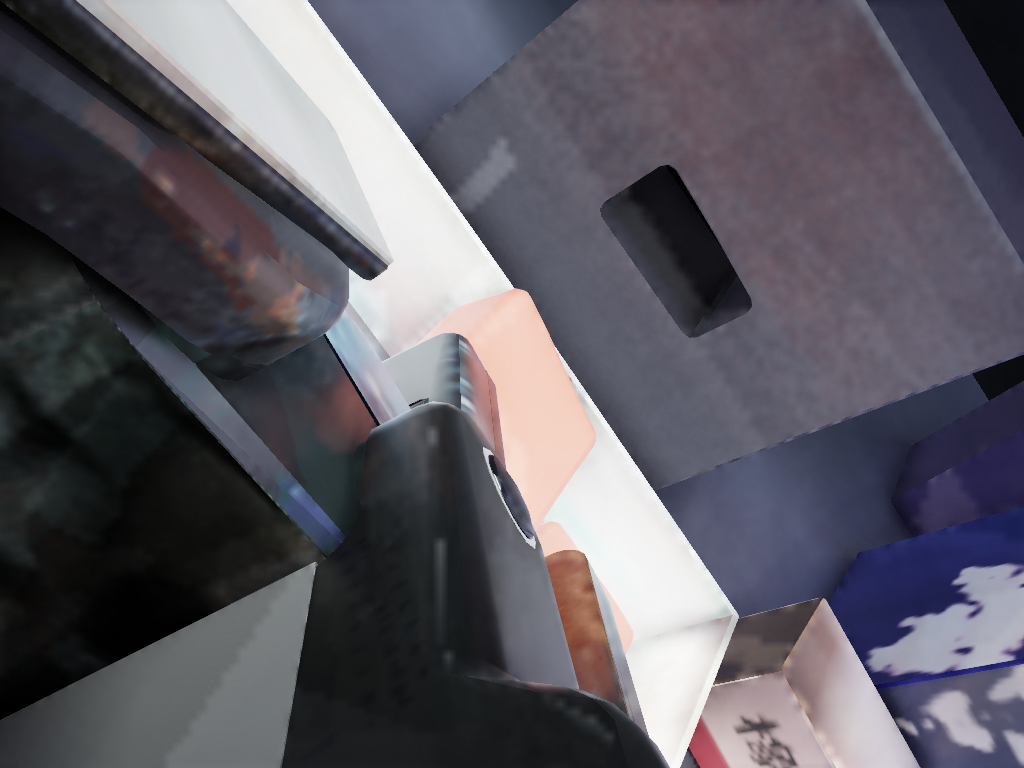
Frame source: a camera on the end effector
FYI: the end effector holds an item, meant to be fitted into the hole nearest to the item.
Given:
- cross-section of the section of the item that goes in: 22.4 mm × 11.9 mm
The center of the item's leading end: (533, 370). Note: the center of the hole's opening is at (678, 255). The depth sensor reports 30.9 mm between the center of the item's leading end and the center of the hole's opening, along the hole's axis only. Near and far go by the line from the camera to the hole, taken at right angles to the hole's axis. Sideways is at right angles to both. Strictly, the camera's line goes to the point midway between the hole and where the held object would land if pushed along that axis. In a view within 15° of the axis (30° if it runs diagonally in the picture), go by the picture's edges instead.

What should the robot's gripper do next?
Swing the item's back end 4.2° nearer to the camera, pivoting on its leading end. Roll it 10.9° anticlockwise, as seen from its back end. Move the item 5 mm to the right and 7 mm nearer to the camera. Then guide it straight in.
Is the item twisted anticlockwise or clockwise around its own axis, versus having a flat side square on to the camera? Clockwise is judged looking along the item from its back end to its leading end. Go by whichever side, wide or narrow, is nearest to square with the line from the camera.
clockwise
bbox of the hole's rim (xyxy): [601, 168, 749, 337]
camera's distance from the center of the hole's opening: 13.7 cm
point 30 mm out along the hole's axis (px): (599, 356)
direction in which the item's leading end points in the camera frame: [0.46, -0.55, 0.70]
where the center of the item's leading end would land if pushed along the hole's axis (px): (623, 267)
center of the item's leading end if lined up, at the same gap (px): (596, 359)
